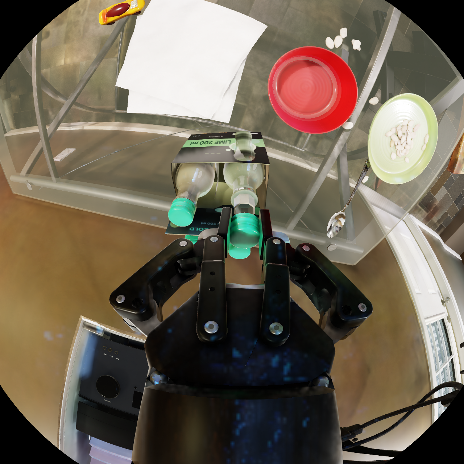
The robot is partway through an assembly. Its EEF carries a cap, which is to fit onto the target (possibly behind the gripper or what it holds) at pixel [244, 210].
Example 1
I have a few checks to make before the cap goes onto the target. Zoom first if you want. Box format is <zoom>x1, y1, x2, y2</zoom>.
<zoom>190, 160, 290, 260</zoom>
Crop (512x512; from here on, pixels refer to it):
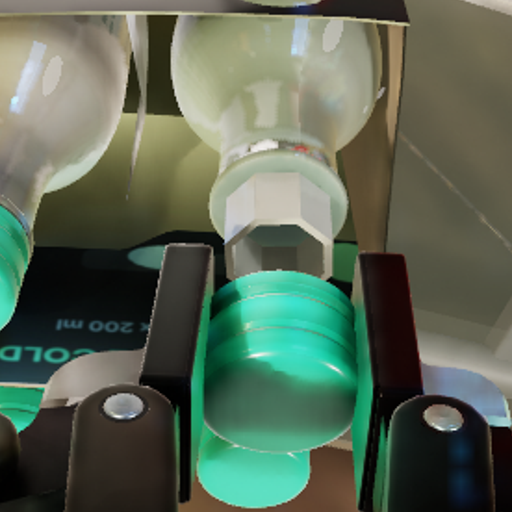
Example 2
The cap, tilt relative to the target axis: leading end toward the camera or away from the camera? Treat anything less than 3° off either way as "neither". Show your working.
If it were straight, the cap would be seen about 45° from end-on
It's seen about 47° from end-on
Its rear end leans 47 - 45 = 2° away from the camera, so its leading end points toward the camera
Answer: neither
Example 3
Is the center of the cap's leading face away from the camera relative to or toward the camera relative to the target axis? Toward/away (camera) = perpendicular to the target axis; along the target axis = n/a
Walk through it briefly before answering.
Leading end at [279, 326], target at [279, 260]
Gap along the axis ≈ 20.8 mm
Pushed straight on, it lands at [279, 241]
Its miss has a component of 18.3 px toward the camera
Scale that way ≈ 4.3 px/mm
Offset = 18.3 / 4.3 = 4.3 mm
Answer: Toward
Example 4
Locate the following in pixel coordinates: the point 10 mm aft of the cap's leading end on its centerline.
[279, 374]
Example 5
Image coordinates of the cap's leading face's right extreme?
[359, 327]
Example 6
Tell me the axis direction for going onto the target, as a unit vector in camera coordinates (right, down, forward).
[0.05, -0.74, 0.67]
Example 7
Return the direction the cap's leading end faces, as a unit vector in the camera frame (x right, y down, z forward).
[0.05, -0.76, 0.65]
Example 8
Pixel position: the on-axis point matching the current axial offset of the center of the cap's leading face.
[278, 345]
